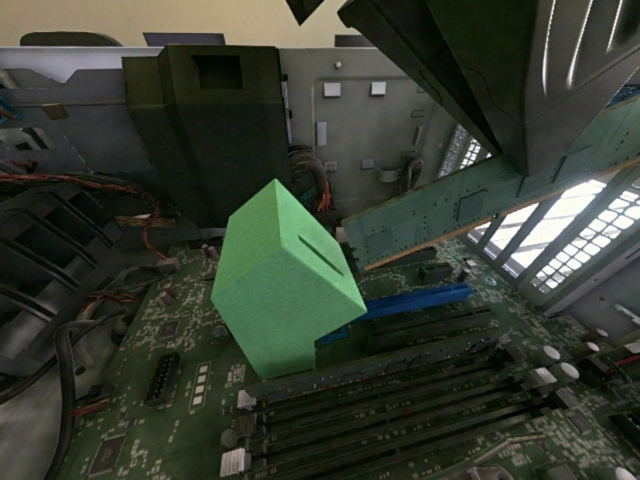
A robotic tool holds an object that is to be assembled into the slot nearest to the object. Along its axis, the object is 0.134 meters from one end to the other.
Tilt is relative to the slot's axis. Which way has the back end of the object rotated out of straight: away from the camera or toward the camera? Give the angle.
Away from the camera, 12°
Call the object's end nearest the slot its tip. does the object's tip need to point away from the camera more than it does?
yes
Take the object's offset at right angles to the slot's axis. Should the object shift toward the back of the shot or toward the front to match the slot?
Toward the front
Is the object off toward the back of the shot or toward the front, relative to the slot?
Toward the back
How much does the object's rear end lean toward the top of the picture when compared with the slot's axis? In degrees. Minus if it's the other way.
-11
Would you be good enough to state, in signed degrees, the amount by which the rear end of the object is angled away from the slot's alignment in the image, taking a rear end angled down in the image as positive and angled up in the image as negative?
+11°
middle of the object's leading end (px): (351, 250)
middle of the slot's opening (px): (323, 258)
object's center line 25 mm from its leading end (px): (411, 225)
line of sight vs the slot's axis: 74°
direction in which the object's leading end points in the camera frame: [-0.92, 0.38, 0.07]
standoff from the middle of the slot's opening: 10.6 mm
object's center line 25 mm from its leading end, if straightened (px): (408, 213)
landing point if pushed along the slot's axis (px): (329, 264)
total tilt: 16°
